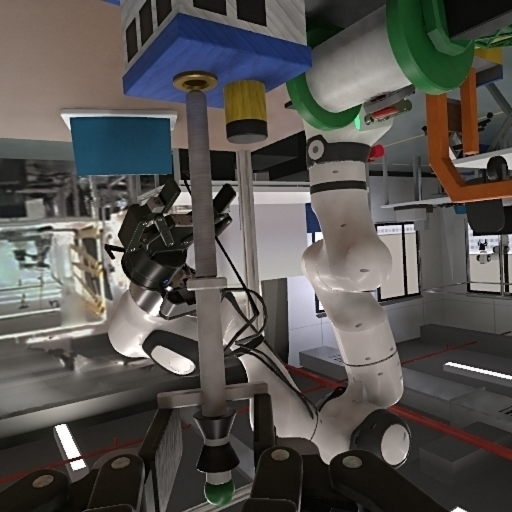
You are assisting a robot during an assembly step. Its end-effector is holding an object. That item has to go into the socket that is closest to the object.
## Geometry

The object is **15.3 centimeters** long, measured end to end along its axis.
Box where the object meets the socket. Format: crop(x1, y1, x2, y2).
crop(130, 50, 240, 160)
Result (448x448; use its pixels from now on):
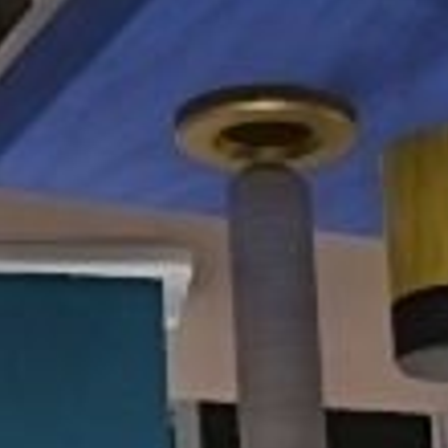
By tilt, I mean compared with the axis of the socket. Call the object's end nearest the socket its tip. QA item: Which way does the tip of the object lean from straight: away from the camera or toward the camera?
The tip leans 7° away from the camera.
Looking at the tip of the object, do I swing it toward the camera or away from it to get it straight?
Toward
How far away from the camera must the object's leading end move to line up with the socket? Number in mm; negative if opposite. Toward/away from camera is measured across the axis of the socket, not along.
-2
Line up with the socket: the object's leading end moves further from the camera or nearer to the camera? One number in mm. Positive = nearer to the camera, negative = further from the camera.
2
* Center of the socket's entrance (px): (267, 141)
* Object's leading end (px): (267, 171)
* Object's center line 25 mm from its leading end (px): (282, 428)
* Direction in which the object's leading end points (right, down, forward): [-0.07, -0.99, 0.08]
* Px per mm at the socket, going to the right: 10.8
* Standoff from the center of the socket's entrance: 2 mm
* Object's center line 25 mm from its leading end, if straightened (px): (285, 436)
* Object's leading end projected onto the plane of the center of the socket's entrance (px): (265, 151)
